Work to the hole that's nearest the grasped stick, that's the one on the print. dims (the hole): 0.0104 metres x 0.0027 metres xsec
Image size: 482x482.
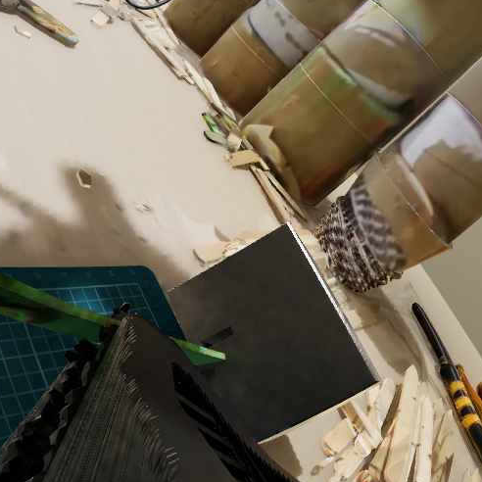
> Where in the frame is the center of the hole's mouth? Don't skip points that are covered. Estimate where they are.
(217, 337)
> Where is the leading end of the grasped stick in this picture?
(211, 360)
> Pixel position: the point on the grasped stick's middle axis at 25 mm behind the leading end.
(173, 350)
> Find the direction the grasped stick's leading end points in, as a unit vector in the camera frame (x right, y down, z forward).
[0.35, 0.45, 0.82]
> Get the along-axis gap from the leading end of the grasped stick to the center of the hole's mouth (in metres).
0.002
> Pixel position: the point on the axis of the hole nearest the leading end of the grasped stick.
(215, 337)
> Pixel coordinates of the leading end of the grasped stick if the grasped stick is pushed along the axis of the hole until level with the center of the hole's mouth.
(213, 360)
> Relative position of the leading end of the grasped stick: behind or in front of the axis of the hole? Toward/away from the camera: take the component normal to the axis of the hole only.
in front
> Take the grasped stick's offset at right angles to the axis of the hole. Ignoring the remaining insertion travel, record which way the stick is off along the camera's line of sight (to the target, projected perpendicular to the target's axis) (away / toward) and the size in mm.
Toward, 1 mm
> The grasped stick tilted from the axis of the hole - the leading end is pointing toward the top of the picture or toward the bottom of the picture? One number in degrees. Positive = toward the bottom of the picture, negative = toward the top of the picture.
1.1
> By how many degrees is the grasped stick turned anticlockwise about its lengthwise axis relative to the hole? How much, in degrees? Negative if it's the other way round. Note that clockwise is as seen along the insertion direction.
-15.0
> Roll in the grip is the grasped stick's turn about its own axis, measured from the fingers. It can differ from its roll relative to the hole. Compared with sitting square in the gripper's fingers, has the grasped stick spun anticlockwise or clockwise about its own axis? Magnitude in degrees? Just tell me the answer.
24.0 degrees clockwise
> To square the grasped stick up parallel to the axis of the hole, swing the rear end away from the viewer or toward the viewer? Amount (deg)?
0.4 degrees away
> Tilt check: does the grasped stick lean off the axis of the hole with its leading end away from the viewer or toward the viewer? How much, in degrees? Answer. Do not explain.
0.4 degrees away
